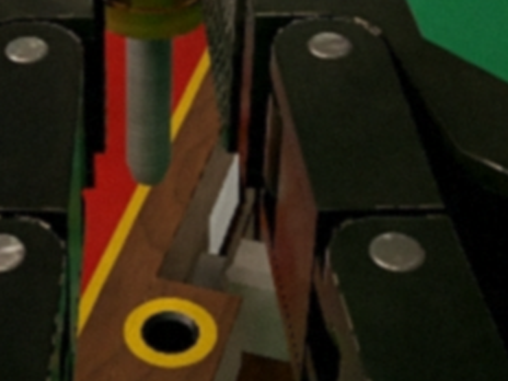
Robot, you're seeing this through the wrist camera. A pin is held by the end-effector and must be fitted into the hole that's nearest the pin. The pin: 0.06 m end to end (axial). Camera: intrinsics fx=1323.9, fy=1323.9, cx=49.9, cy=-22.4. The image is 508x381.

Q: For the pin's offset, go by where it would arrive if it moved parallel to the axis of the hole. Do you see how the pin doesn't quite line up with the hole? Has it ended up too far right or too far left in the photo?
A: It's ended up too far left.
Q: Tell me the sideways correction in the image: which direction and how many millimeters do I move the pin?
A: Right, 3 mm
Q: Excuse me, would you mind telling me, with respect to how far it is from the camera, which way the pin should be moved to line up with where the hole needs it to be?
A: Nearer the camera
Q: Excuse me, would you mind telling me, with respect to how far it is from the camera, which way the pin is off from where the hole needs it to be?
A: Too far from the camera
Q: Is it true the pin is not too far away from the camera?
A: No
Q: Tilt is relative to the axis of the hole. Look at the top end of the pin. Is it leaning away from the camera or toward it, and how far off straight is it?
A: Away from the camera, 8 degrees
